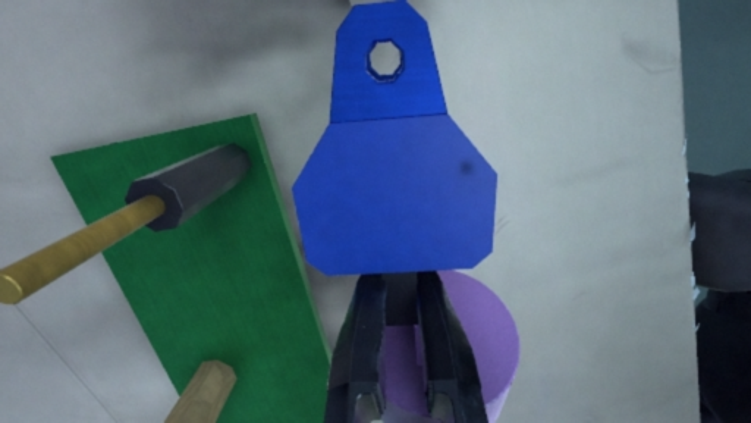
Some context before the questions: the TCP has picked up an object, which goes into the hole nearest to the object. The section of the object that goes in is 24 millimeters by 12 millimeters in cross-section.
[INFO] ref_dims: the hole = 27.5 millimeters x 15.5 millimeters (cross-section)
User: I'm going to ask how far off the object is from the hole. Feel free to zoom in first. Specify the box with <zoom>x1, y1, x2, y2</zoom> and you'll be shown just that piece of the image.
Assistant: <zoom>210, 13, 620, 423</zoom>
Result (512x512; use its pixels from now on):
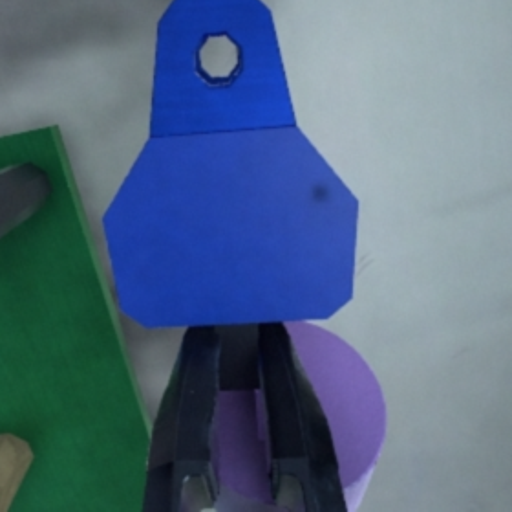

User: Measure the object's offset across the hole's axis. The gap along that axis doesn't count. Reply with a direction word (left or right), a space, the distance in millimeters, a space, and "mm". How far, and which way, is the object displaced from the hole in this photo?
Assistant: left 13 mm

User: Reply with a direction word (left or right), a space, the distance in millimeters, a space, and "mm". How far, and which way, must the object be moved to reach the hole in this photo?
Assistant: right 13 mm

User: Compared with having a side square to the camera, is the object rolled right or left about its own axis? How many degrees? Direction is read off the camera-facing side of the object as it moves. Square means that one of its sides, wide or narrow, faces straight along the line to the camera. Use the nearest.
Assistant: Left, 1°

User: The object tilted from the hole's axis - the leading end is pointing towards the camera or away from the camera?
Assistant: Towards

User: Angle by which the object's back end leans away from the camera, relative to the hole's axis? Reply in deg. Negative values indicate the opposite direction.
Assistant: +16

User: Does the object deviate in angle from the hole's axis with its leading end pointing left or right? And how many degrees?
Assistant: Right, 1°

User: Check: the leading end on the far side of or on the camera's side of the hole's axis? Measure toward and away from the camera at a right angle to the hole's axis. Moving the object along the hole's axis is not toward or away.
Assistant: Far side

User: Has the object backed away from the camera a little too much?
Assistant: Yes

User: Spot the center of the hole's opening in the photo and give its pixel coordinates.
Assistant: [280, 395]

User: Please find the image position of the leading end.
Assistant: [239, 363]

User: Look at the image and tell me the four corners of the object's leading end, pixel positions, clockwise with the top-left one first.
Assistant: [220, 340], [255, 338], [261, 390], [219, 391]

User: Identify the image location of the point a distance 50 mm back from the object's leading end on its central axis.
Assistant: [228, 214]

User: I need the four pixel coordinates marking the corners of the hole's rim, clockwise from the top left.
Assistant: [252, 358], [299, 356], [313, 438], [258, 439]

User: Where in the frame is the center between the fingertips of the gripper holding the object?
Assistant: [235, 304]

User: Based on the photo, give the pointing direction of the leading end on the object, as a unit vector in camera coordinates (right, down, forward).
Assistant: [0.09, 0.90, 0.43]

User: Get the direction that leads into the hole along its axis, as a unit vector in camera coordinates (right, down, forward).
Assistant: [0.09, 0.75, 0.66]

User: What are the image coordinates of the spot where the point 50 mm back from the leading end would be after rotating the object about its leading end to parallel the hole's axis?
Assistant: [230, 243]

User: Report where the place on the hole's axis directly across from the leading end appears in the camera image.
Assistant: [280, 383]

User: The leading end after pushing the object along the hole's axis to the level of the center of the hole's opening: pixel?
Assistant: [239, 375]
